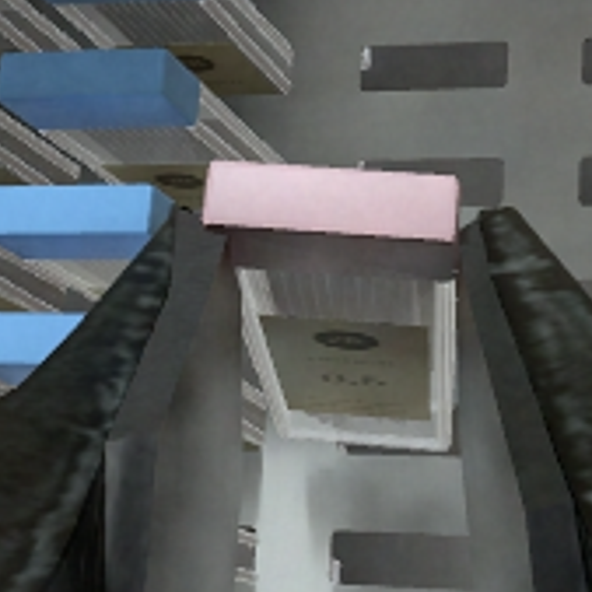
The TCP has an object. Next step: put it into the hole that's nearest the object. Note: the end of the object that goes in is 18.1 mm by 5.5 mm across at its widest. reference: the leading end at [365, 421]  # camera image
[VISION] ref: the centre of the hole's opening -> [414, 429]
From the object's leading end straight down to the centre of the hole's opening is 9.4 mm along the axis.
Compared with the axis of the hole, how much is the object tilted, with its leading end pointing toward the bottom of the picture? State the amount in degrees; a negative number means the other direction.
+2
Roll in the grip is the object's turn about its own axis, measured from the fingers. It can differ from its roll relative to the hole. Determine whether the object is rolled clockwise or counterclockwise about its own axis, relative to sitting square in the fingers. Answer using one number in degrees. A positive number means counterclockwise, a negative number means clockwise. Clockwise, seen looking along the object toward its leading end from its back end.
-6
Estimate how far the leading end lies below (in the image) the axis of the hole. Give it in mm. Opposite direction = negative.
+0.5
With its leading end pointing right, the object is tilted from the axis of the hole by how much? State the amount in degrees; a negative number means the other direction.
-13
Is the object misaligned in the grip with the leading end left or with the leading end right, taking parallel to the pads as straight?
Right
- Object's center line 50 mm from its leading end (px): [345, 290]
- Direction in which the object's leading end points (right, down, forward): [0.07, 0.37, 0.93]
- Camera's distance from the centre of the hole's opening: 22.0 cm
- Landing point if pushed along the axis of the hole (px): [388, 435]
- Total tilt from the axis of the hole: 13 degrees
